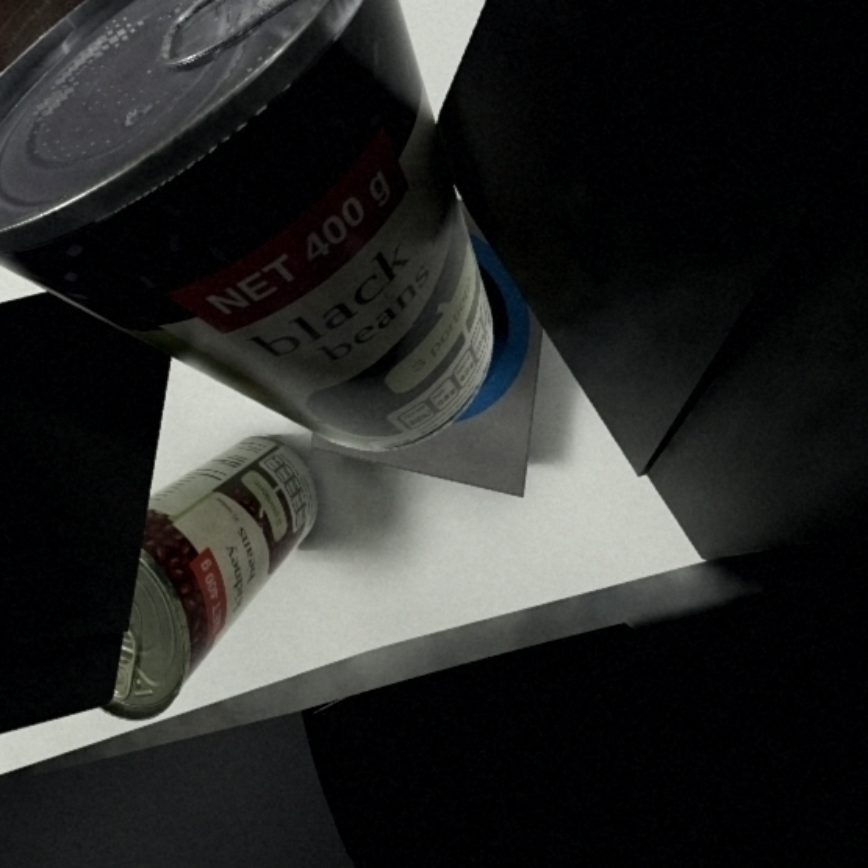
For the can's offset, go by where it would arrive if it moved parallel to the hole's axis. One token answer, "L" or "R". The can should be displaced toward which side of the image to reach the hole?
R

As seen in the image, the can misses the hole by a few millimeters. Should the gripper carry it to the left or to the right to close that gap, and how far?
To the right, 1.1 mm

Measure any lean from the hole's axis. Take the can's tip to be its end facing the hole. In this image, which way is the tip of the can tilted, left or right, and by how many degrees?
Right, 6 degrees

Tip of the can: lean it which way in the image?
Left

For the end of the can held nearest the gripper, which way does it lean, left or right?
left

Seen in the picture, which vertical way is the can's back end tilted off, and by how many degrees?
Up, 33°
